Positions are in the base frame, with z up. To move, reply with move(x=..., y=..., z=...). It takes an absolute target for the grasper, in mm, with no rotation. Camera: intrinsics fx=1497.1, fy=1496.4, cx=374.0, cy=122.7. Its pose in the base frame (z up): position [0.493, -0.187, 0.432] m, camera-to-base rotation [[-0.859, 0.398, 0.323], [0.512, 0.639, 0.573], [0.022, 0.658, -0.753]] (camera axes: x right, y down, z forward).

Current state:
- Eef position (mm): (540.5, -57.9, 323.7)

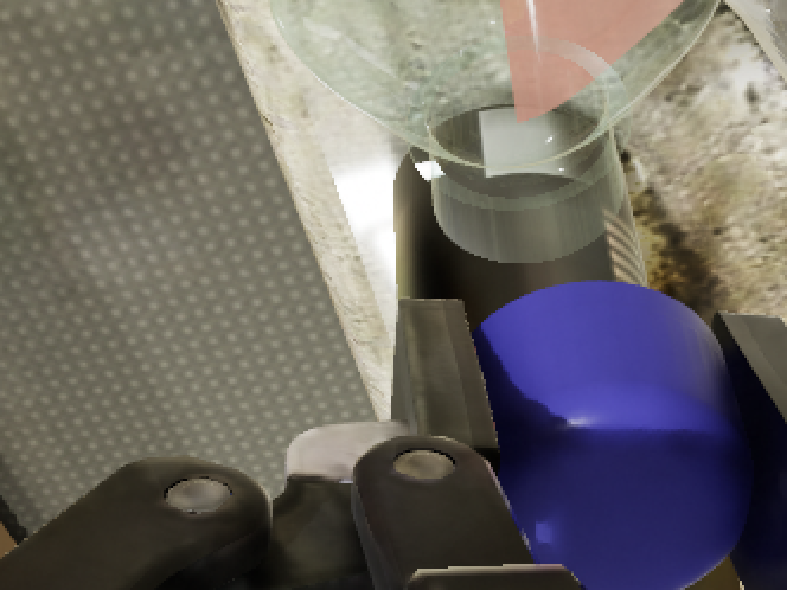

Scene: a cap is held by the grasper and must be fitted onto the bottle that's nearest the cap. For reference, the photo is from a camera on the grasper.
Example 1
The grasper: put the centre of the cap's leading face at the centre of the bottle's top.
move(x=545.7, y=-53.5, z=286.3)
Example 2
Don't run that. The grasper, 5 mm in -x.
move(x=535.5, y=-57.9, z=323.7)
